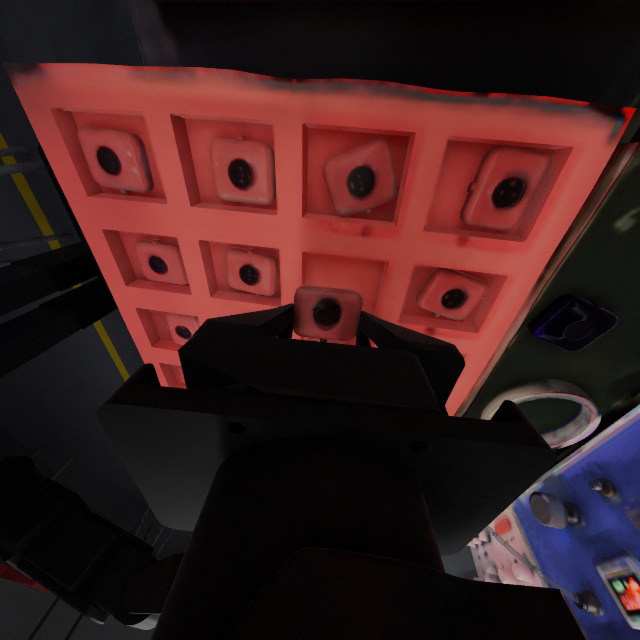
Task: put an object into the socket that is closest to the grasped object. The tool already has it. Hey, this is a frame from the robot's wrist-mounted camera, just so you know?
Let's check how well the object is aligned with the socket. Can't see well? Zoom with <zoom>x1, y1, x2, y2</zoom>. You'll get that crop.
<zoom>200, 180, 420, 400</zoom>
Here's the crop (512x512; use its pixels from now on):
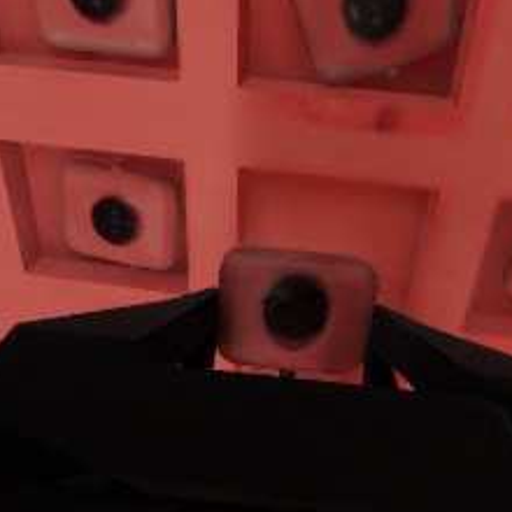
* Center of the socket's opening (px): (329, 250)
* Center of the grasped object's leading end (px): (295, 305)
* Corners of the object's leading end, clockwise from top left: (223, 238), (382, 256), (359, 365), (217, 349)
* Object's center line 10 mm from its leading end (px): (294, 324)
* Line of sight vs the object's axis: 29°
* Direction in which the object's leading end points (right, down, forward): [0.05, -0.51, 0.86]
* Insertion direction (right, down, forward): [0.14, -0.55, 0.82]
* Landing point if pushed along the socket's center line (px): (308, 249)
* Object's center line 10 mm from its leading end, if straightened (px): (290, 325)
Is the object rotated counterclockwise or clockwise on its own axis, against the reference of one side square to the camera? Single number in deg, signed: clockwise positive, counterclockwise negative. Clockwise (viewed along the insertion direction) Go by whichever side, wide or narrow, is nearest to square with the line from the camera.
4
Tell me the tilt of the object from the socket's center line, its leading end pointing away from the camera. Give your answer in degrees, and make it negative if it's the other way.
4
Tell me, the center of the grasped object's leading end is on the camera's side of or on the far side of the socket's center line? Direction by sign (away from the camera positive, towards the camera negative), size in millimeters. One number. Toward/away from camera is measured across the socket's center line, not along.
1.2
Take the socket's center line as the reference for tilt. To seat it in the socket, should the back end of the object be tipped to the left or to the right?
left
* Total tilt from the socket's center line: 6°
